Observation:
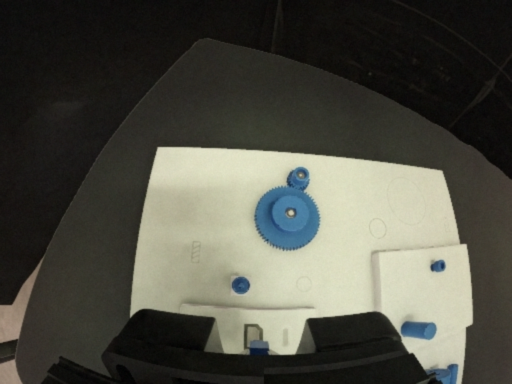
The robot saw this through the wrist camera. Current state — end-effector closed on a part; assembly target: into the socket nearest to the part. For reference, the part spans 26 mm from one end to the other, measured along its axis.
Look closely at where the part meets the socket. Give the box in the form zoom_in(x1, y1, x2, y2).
zoom_in(210, 280, 310, 380)
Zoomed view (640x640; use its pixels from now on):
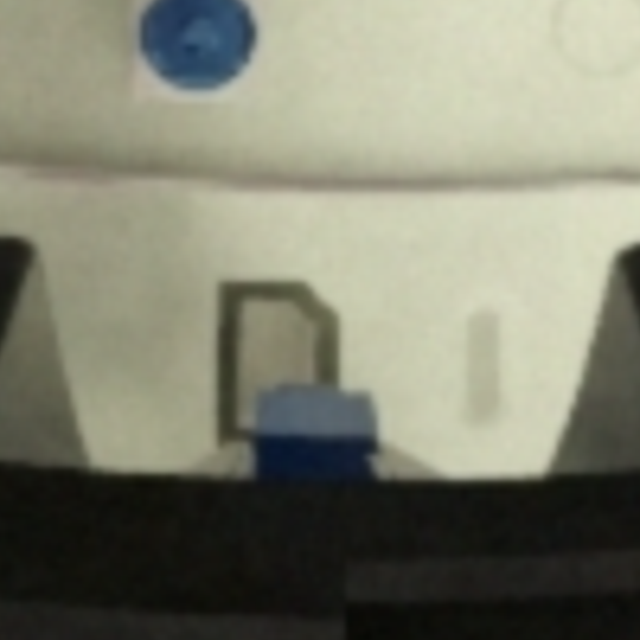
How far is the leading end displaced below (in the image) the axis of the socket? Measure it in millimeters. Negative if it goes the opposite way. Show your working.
Leading end at (310, 450), socket at (277, 366)
Gap along the axis ≈ 25.5 mm
Pushed straight in, it lands at (293, 404)
Its miss has a component of 37.7 px toward the bottom of the picture
Scale that way ≈ 7.08 px/mm
Offset = 37.7 / 7.08 = 5.3 mm
Answer: 5.3
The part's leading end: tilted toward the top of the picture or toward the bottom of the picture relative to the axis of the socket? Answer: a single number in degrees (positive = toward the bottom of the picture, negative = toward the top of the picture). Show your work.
Leading end at (310, 450)
10 mm back along its center line: (310, 478)
If it were straight, that would be at (317, 471)
The difference has a component of 6.1 px toward the bottom of the picture
At about 8.33 px/mm, that's 6.1 / 8.33 = 0.7 mm
Its tail end leans asin(0.7 / 10) = 4° that way, so its leading end points toward the top of the picture
Answer: -4
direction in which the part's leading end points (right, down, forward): [0.01, 0.34, 0.94]
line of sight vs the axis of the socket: 12°
